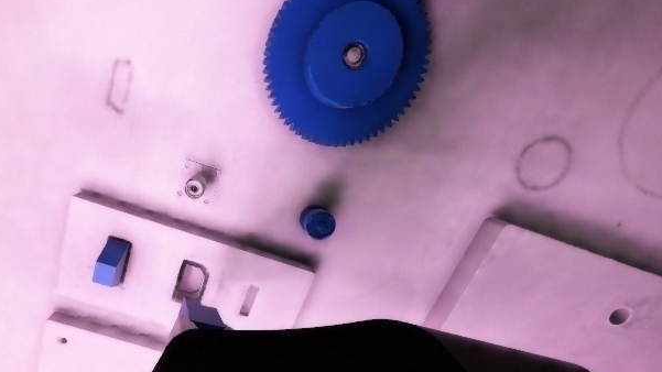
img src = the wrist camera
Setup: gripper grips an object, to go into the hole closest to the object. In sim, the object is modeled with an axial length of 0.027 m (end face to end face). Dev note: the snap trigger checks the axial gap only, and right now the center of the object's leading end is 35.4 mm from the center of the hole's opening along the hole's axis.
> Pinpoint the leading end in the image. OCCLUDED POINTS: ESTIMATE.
(189, 318)
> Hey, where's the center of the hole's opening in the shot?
(191, 284)
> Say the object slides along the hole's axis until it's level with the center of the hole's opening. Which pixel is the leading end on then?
(196, 283)
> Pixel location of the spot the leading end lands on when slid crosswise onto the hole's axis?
(182, 319)
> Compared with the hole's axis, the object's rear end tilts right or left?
Right
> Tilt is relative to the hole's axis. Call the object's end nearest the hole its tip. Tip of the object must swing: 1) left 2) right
2
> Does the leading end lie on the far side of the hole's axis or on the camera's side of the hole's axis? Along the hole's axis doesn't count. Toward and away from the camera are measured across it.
Camera's side
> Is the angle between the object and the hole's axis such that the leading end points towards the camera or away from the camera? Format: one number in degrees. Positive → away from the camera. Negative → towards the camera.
6
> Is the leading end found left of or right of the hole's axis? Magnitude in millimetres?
Right, 2.4 mm
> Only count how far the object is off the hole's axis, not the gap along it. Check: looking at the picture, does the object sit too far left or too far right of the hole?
Too far right
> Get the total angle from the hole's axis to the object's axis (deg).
13°
